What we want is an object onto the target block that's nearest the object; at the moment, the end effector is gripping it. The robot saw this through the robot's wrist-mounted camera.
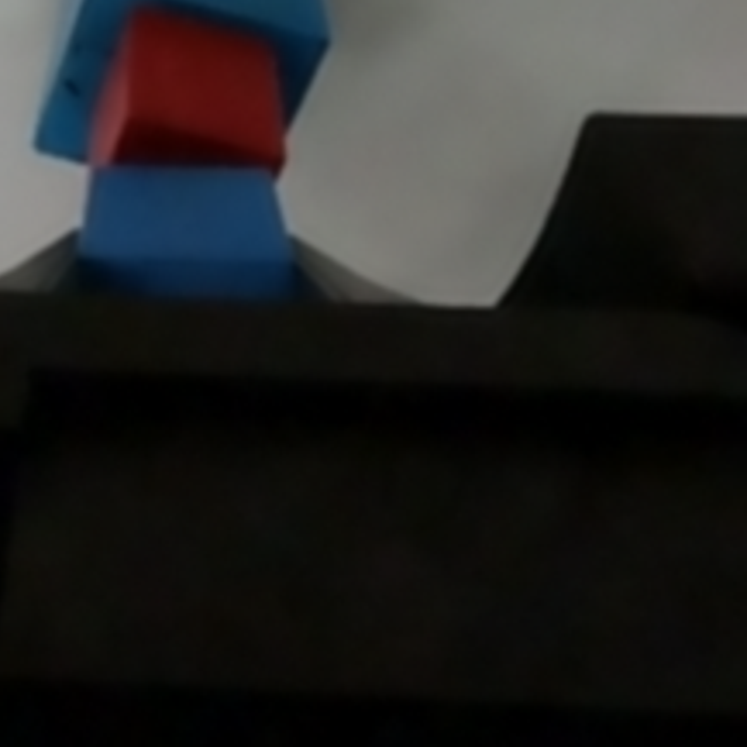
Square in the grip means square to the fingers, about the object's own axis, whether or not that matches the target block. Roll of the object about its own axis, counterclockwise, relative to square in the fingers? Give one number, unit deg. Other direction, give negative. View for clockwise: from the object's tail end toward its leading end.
1

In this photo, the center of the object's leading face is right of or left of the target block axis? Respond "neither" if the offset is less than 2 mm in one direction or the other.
neither

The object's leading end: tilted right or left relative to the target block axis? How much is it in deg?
Left, 1°

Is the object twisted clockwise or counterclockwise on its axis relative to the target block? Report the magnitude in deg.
Counterclockwise, 18°

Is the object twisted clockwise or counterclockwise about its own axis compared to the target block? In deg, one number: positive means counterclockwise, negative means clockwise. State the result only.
18

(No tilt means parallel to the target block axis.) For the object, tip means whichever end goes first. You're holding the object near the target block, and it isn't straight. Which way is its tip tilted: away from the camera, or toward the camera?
away

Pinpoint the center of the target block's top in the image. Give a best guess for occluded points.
(181, 199)

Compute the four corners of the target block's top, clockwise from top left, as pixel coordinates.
(126, 114), (290, 159), (232, 278), (79, 236)

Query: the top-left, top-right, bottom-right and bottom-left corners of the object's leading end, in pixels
(91, 163), (271, 167), (273, 354), (91, 349)

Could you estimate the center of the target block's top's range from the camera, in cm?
18.2 cm

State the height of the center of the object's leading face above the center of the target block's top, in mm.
11 mm

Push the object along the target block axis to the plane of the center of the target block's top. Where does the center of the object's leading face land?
(181, 200)

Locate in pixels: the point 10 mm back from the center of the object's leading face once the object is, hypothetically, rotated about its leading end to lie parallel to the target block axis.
(181, 318)
